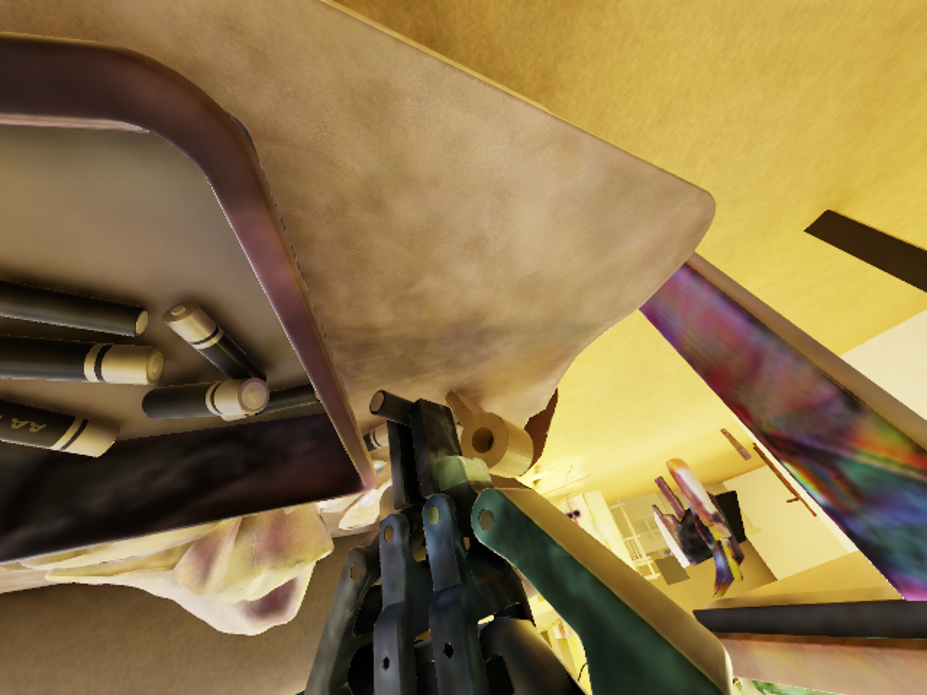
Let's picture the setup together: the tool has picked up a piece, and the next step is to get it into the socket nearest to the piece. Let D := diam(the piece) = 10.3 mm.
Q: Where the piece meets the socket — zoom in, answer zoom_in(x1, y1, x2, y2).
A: zoom_in(380, 350, 530, 500)
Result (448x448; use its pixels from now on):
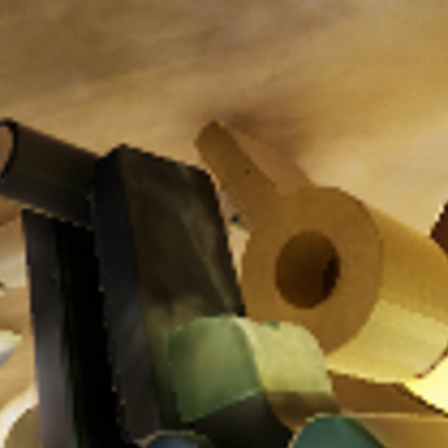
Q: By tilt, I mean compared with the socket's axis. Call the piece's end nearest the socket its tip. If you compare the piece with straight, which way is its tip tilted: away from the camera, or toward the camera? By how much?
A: Toward the camera, 3.2 degrees
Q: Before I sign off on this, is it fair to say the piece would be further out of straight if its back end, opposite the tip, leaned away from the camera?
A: Yes
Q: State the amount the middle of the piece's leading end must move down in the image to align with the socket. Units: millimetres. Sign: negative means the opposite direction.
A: 0
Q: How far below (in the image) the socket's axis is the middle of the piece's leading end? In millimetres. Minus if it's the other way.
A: 0
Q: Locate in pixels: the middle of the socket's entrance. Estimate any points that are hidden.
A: (306, 268)
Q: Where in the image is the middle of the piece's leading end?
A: (212, 234)
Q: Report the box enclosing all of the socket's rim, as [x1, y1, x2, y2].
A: [274, 229, 339, 309]
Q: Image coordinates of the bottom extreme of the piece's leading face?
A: (201, 265)
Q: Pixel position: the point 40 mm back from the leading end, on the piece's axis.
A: (18, 163)
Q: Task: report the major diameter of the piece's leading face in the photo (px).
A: 65 px
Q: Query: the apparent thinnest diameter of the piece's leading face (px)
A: 45 px
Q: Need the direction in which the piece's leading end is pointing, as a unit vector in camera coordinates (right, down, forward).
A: [0.63, 0.42, 0.66]
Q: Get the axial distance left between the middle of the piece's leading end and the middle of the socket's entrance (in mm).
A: 28 mm
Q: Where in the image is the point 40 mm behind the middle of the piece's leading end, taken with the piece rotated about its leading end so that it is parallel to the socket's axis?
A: (28, 164)
